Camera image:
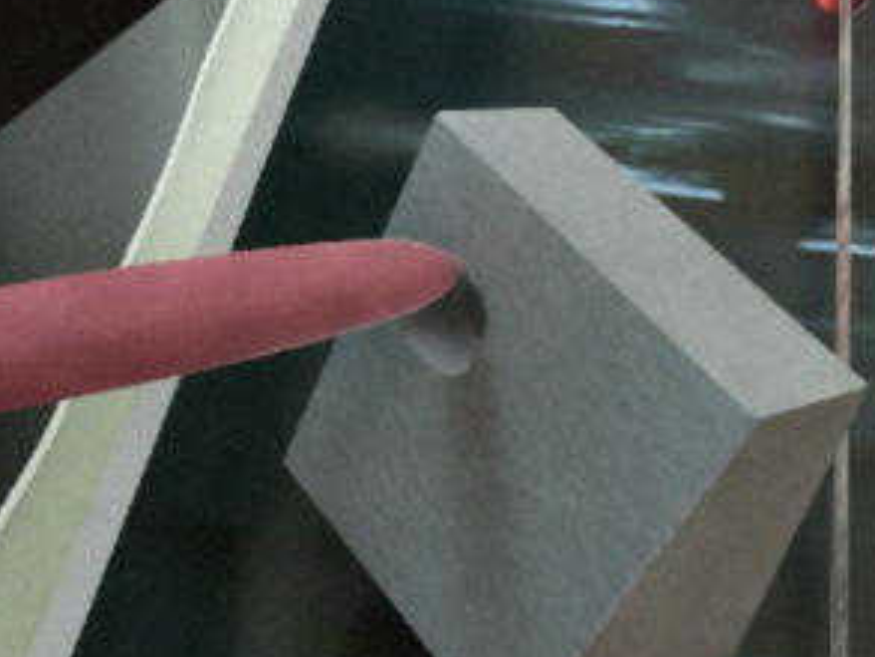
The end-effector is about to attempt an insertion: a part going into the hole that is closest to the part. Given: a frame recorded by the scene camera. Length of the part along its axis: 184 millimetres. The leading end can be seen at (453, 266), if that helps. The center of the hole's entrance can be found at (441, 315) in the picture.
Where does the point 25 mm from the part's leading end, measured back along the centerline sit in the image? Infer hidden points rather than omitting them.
(278, 299)
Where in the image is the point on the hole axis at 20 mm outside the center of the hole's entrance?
(311, 337)
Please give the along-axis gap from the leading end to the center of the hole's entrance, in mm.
1
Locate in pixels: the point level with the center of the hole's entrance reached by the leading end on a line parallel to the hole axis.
(461, 265)
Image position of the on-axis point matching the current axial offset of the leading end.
(433, 317)
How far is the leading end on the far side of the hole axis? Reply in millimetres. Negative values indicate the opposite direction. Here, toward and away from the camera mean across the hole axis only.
-4
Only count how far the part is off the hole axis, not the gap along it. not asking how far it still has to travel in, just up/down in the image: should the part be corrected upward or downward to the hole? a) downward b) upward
a
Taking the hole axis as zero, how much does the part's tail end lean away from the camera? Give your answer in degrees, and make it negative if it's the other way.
+2
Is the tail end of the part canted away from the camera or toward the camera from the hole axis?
Away
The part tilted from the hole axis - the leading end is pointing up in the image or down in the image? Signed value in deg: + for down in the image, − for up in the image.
-2
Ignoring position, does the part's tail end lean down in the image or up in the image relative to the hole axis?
Down
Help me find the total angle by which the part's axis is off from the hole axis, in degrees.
3
